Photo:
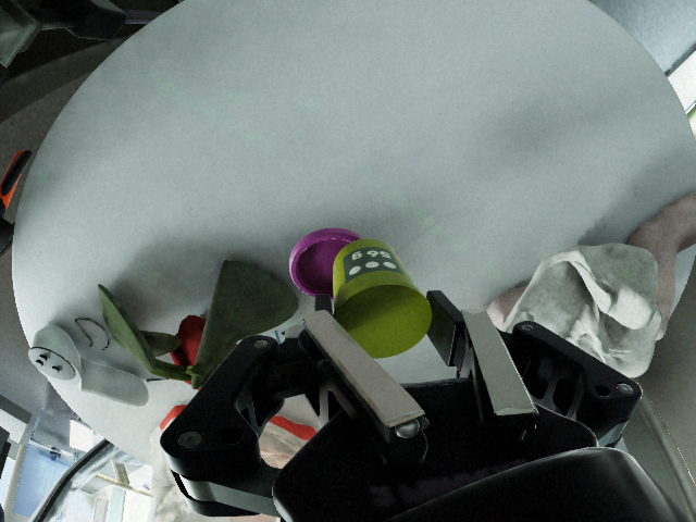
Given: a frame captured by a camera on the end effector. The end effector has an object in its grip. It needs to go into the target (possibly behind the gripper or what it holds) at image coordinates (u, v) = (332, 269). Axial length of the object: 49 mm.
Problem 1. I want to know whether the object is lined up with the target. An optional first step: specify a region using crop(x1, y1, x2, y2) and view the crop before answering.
crop(300, 160, 520, 380)
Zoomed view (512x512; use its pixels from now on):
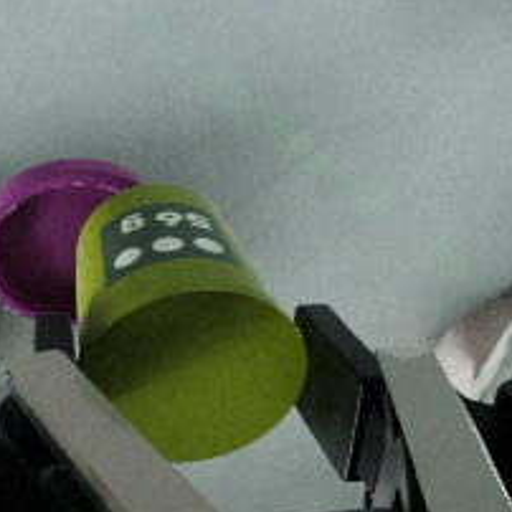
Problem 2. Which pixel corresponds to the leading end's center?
[152, 246]
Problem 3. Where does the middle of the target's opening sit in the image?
[75, 255]
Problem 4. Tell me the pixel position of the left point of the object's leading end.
[77, 259]
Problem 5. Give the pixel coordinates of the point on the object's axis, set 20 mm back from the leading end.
[163, 296]
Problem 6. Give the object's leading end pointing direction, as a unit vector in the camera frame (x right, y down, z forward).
[-0.09, -0.54, 0.83]
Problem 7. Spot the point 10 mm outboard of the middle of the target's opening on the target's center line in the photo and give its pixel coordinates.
[78, 282]
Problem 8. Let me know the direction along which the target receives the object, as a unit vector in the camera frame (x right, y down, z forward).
[-0.11, -0.62, 0.78]
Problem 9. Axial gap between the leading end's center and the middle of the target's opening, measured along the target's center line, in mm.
4 mm
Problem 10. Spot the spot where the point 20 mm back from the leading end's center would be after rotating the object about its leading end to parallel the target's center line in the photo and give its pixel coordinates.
[165, 302]
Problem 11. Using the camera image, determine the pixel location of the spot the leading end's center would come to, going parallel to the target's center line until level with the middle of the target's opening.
[150, 237]
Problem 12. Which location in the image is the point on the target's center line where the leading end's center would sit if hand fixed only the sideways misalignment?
[76, 265]
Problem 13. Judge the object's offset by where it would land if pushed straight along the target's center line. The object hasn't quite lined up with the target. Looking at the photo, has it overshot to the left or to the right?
It has overshot to the right.
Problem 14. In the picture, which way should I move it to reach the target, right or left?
left
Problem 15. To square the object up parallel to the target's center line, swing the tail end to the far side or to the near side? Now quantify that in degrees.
5 degrees to the far side
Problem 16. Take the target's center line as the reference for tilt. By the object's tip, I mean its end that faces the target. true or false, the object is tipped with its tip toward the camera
false
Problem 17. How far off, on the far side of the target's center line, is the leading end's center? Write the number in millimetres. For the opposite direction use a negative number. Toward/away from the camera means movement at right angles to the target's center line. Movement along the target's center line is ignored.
-2
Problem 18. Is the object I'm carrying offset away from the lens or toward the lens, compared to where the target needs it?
It's offset toward the lens.
